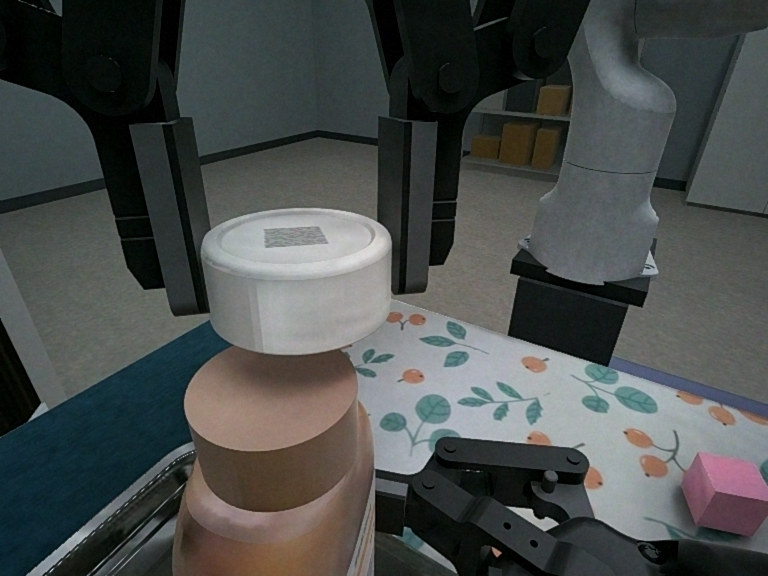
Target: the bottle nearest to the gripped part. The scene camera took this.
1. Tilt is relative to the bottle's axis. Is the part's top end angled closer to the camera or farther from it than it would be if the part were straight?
It's angled farther from the camera.
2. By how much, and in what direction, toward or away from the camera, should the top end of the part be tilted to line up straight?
3° toward the camera
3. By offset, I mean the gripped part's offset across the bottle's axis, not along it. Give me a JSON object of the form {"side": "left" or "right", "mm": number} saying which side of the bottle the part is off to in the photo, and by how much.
{"side": "right", "mm": 8.4}
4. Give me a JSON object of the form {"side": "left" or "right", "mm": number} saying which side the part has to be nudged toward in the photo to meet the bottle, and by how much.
{"side": "left", "mm": 8.4}
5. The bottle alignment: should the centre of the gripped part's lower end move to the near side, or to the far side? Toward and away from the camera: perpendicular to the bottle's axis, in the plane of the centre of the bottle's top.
Near side
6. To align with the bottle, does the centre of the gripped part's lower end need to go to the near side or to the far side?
Near side
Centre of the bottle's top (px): [273, 383]
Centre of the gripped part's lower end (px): [303, 305]
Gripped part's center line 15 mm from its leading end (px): [299, 245]
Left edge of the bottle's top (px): [182, 396]
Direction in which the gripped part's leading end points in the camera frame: [-0.02, 0.89, 0.45]
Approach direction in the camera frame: [-0.02, 0.87, 0.49]
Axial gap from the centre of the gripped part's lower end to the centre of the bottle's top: 11.2 mm
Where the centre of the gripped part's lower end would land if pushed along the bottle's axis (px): [306, 343]
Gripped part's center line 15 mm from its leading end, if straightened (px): [298, 247]
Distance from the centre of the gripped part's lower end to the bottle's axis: 15.4 mm
